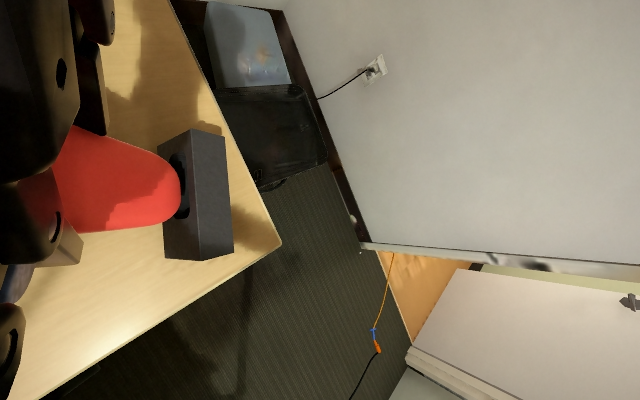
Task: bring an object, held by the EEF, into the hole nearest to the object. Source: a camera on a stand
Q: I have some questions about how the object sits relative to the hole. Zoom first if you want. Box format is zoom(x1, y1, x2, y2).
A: zoom(0, 80, 220, 300)
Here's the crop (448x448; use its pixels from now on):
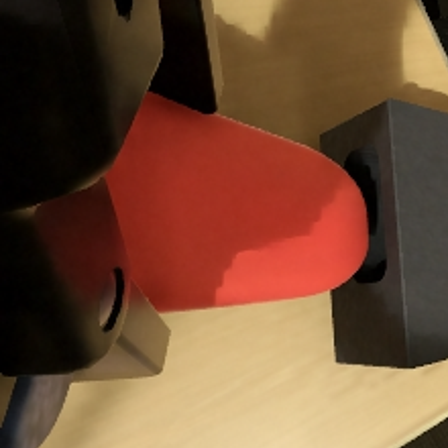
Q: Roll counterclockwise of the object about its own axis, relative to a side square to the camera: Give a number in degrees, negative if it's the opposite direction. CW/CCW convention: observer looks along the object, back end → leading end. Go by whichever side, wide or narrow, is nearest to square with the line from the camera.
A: +15
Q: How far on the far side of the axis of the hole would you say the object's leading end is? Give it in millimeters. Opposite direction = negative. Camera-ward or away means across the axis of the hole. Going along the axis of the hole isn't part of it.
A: -1.4
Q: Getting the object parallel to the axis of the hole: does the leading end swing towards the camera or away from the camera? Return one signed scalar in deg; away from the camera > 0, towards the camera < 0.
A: -20
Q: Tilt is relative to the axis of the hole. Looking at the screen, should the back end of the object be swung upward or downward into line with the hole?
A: downward
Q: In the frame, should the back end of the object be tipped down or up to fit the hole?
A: down
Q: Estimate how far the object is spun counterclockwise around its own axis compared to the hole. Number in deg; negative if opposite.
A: +3
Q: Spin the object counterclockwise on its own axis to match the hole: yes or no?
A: No
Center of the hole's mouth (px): (364, 215)
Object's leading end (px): (348, 229)
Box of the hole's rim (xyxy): [344, 145, 386, 283]
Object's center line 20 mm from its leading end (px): (269, 220)
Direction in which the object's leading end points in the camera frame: [0.20, 0.07, 0.98]
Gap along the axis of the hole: 4.6 mm
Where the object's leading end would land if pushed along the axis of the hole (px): (366, 229)
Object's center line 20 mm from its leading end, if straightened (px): (251, 228)
